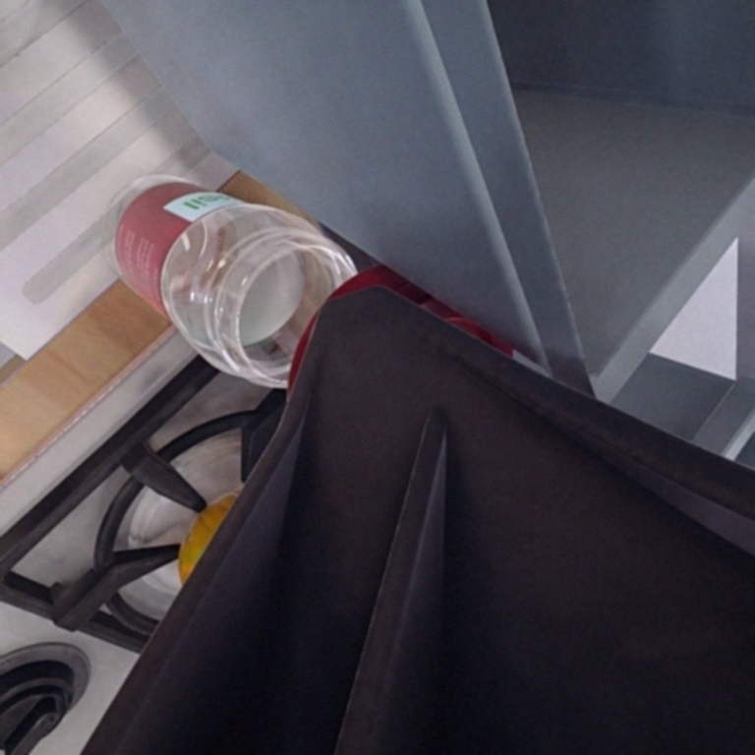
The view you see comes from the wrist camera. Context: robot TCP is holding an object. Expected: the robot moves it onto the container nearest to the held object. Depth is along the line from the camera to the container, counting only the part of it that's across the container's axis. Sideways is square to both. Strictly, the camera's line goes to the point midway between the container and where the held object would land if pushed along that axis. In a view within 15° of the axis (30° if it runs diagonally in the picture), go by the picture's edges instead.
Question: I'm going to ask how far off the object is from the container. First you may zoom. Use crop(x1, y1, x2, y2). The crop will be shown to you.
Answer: crop(110, 150, 510, 550)
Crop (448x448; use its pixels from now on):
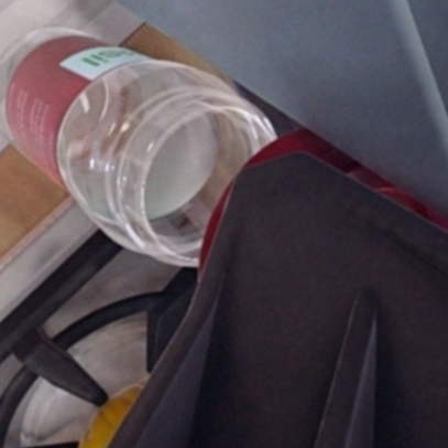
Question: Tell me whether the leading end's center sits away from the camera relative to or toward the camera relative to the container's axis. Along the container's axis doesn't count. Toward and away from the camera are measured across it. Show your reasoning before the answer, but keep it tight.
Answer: Leading end at (303,244), container at (214,188)
Gap along the axis ≈ 30.1 mm
Pushed straight on, it lands at (218,193)
Its miss has a component of 6.4 px away from the camera
Scale that way ≈ 3.77 px/mm
Offset = 6.4 / 3.77 = 1.7 mm
Answer: away
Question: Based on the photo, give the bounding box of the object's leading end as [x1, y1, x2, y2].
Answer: [197, 124, 389, 351]
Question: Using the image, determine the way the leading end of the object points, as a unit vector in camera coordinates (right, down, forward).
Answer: [-0.62, -0.38, 0.69]
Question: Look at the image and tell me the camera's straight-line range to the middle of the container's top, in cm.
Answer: 13.8 cm
